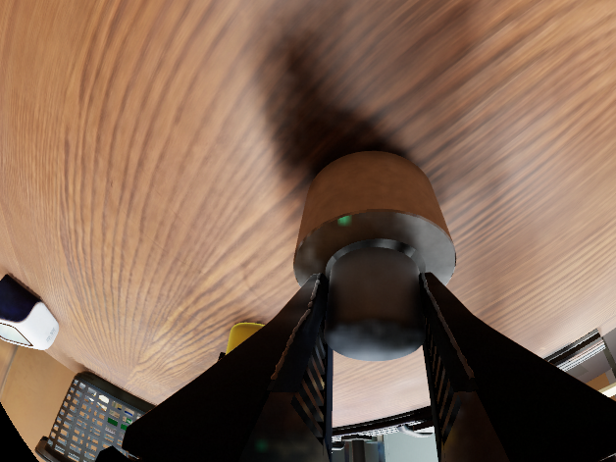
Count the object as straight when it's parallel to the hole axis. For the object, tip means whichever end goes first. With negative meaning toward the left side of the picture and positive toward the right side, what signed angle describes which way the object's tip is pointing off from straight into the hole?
+3°

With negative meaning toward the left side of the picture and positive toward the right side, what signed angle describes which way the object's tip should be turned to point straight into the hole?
-3°

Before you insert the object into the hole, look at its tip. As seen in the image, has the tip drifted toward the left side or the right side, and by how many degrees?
The right side, 3 degrees
